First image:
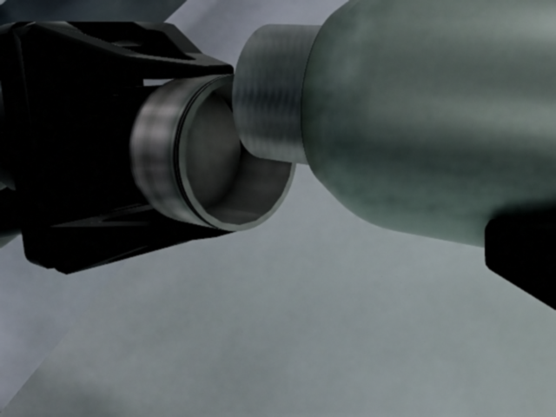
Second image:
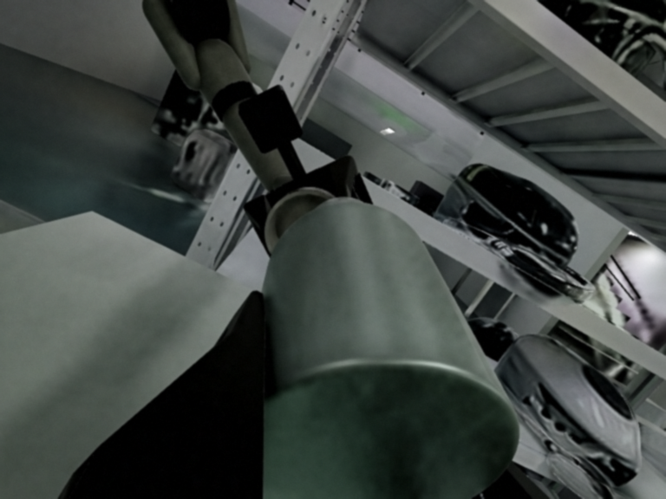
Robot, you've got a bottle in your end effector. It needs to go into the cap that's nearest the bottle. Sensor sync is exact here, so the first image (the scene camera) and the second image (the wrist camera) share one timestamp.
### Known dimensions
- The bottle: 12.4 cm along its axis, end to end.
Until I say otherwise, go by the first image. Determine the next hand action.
Tilt the bottle's tail end 4° toward the top of the picture and 15° toward the viewer, pivoting on its leading end. Move the bottle 19.9 mm toward the bottom of the picture and 3.2 mm toward the viewer. Then push it straight in.
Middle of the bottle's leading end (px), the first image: [270, 92]
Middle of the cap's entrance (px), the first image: [242, 153]
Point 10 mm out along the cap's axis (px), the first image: [263, 155]
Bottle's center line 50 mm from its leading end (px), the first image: [421, 105]
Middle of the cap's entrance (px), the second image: [308, 234]
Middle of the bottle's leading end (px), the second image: [342, 231]
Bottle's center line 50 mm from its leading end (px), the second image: [349, 284]
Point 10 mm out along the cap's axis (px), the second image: [307, 237]
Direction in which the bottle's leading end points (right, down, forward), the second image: [-0.03, -0.50, 0.86]
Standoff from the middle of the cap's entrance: 8.8 mm
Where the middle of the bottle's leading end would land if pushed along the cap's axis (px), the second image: [341, 228]
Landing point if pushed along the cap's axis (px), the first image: [251, 92]

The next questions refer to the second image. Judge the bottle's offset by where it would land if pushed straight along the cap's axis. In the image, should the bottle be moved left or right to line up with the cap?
Left
